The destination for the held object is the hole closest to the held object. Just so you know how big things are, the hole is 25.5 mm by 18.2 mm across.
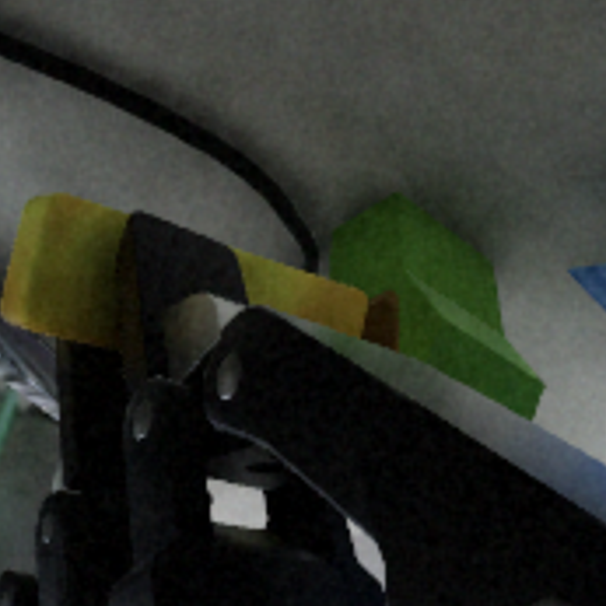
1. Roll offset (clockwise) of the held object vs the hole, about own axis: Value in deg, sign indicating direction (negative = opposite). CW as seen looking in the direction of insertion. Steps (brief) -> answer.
Across its leading end, its midline runs from [329, 391] to [350, 292]
Matched to the hole, that would run from [346, 389] to [333, 296]
So it's rolled about 27° clockwise
=> +27

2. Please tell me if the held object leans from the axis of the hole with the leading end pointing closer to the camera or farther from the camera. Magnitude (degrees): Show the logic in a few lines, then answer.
If it were straight, the held object would be seen about 52° from end-on
It's seen about 47° from end-on
Its rear end leans 52 - 47 = 5° closer to the camera, so its leading end points farther from the camera
=> farther, 5°

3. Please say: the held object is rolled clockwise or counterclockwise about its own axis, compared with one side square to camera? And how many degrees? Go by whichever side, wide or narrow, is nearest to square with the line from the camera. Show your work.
Across its leading end, its midline runs from [329, 391] to [350, 292]
Square to the camera, that would run from [326, 390] to [352, 292]
So it's rolled about 4° counterclockwise
=> counterclockwise, 4°

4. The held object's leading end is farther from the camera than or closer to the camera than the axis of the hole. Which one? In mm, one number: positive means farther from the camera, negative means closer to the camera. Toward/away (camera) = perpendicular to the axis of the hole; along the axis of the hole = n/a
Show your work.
Leading end at [339, 341], hole at [364, 355]
Gap along the axis ≈ 9.3 mm
Pushed straight in, it lands at [368, 357]
Its miss has a component of 4.4 px closer to the camera
Scale that way ≈ 2.85 px/mm
Offset = 4.4 / 2.85 = 1.5 mm
=> -1.5
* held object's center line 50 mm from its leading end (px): [143, 289]
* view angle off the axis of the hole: 50°
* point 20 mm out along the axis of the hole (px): [300, 321]
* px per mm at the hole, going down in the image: 4.4
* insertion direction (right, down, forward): [0.76, 0.41, 0.51]
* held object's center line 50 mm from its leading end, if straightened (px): [152, 239]
